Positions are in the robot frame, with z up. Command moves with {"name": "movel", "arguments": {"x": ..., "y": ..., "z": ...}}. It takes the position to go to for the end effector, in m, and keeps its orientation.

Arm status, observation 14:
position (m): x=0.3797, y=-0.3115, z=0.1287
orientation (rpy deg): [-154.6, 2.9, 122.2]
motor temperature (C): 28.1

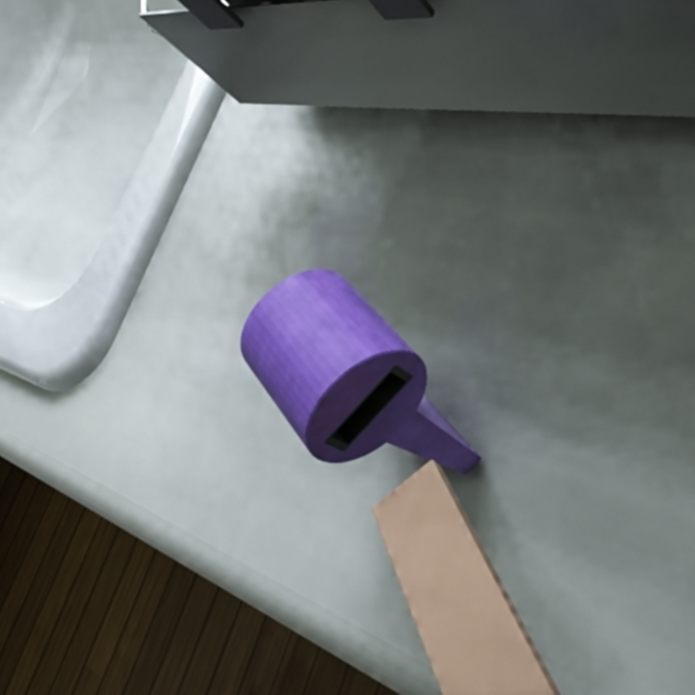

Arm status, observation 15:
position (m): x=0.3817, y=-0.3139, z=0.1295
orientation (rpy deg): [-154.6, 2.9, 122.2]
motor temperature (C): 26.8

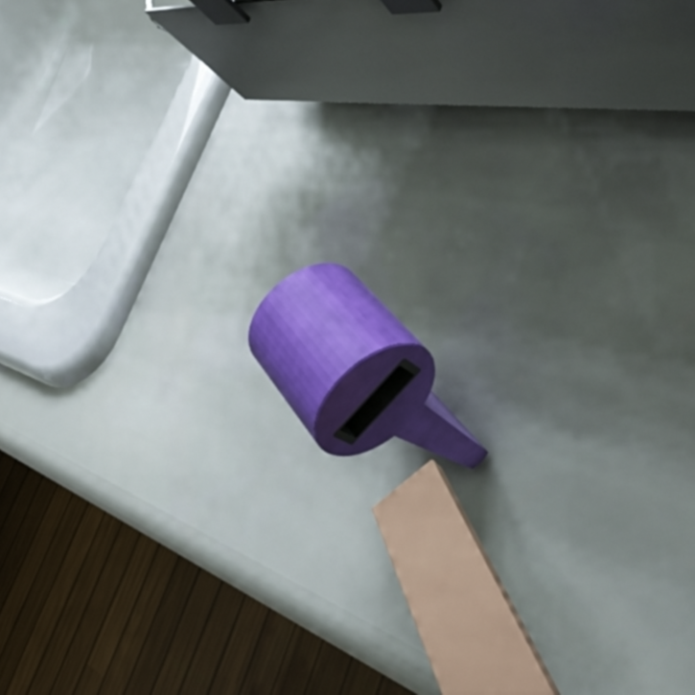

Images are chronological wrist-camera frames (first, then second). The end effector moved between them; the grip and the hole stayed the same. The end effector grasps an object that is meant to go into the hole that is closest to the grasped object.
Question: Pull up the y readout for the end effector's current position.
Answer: -0.3139

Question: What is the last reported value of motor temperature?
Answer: 26.8 C

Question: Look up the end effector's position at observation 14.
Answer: x=0.3797, y=-0.3115, z=0.1287
